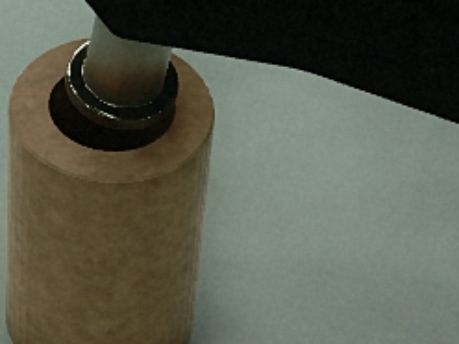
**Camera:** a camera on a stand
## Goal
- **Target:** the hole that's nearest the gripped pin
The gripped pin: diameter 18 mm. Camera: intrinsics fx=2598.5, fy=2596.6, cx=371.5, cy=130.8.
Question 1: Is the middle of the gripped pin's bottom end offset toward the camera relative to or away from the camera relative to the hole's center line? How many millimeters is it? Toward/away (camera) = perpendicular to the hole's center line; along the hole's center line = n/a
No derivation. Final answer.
away, 2.8 mm
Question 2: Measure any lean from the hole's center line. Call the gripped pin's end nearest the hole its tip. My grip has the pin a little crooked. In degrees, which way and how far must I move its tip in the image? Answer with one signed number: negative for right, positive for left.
-6.7°
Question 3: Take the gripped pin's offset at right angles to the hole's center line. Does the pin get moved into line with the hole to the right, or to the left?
left
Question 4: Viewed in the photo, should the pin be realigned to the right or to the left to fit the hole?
Left
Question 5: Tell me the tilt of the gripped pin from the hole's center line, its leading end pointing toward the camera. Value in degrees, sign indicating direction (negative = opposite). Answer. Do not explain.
-5.1
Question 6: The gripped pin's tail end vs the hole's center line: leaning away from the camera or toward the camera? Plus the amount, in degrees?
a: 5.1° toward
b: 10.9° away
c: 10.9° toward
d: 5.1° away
a
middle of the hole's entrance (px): [112, 106]
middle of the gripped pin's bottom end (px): [120, 88]
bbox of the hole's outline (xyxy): [48, 62, 175, 151]
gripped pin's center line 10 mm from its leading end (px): [130, 47]
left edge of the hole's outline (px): [48, 102]
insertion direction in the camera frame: [-0.11, 0.70, 0.70]
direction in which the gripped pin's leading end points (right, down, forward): [-0.23, 0.62, 0.75]
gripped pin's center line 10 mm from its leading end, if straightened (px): [123, 42]
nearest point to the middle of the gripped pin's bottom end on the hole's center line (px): [112, 99]
